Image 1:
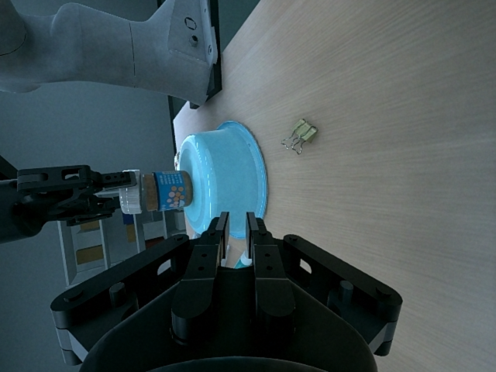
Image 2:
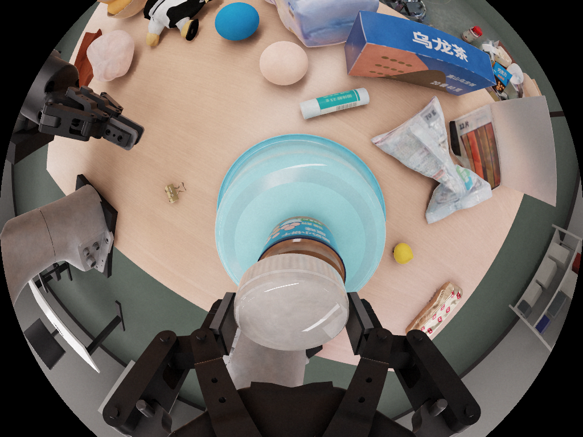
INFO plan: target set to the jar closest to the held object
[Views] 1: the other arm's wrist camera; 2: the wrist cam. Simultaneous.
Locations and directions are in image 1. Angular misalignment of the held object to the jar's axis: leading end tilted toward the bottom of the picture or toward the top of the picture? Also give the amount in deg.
Down, 4°
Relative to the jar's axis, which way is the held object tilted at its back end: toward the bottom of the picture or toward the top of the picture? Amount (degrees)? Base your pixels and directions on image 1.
Up, 4°
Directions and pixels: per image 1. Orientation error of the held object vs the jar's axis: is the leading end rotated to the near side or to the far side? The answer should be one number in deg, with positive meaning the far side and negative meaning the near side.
-6
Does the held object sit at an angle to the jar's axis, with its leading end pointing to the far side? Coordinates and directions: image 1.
No
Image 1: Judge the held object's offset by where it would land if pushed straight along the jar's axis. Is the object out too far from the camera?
No
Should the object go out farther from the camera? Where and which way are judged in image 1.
Yes
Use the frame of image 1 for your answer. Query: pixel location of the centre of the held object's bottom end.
(140, 191)
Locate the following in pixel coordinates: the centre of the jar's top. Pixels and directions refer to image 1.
(145, 192)
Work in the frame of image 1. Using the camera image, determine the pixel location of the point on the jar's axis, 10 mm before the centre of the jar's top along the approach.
(138, 193)
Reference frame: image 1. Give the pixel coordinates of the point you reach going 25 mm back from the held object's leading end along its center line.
(122, 192)
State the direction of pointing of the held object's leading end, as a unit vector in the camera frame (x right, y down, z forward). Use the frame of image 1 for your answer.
[0.89, -0.03, 0.46]
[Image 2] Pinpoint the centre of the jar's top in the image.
(299, 290)
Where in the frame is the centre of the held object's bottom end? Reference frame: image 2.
(291, 296)
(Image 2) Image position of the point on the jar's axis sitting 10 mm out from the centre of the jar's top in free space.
(299, 299)
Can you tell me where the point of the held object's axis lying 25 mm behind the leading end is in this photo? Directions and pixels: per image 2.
(291, 326)
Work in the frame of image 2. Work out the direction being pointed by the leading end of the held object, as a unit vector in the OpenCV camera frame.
[0.00, -0.40, 0.92]
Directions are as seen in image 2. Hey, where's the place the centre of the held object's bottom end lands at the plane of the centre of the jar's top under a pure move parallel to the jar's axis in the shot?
(291, 290)
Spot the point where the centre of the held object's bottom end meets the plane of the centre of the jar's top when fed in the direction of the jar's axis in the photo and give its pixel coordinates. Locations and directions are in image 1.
(145, 191)
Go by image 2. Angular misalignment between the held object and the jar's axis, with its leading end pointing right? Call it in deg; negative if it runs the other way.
-4
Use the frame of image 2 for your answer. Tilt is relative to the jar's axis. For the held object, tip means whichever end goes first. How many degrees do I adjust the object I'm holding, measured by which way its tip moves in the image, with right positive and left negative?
4°
